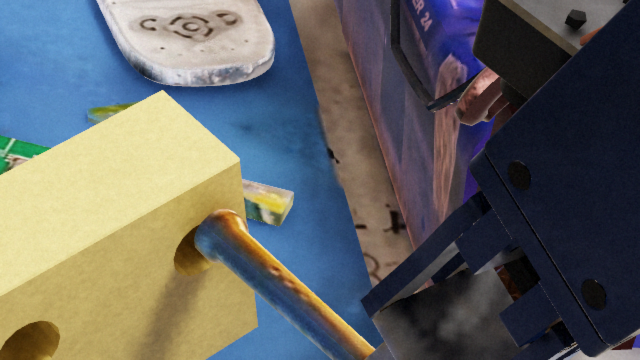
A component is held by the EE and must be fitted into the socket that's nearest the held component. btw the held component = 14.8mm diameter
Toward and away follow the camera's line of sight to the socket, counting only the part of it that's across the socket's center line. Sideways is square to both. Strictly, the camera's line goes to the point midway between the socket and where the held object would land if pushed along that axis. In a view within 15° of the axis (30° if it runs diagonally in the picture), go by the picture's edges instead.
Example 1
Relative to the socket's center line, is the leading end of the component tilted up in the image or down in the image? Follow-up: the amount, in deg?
Down, 1°
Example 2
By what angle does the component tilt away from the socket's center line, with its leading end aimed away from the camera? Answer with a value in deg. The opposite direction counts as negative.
2
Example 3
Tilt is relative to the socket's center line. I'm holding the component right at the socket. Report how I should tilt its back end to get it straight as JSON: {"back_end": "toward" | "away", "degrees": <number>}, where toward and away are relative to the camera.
{"back_end": "away", "degrees": 2}
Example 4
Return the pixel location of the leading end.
(213, 228)
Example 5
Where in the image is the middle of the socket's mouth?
(201, 247)
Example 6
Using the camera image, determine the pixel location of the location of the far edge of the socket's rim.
(216, 261)
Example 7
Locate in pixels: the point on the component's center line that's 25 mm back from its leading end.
(267, 276)
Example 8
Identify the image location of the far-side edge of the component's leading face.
(225, 240)
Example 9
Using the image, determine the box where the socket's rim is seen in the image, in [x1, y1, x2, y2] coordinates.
[173, 220, 229, 275]
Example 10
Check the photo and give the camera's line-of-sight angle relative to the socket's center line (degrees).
53°
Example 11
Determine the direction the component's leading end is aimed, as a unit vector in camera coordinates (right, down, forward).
[-0.63, -0.50, 0.59]
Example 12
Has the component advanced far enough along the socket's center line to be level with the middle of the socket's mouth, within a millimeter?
Yes
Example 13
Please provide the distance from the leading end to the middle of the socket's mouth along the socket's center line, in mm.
1 mm
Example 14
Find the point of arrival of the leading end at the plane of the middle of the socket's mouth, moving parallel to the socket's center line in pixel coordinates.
(211, 227)
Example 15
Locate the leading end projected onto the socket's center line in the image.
(203, 249)
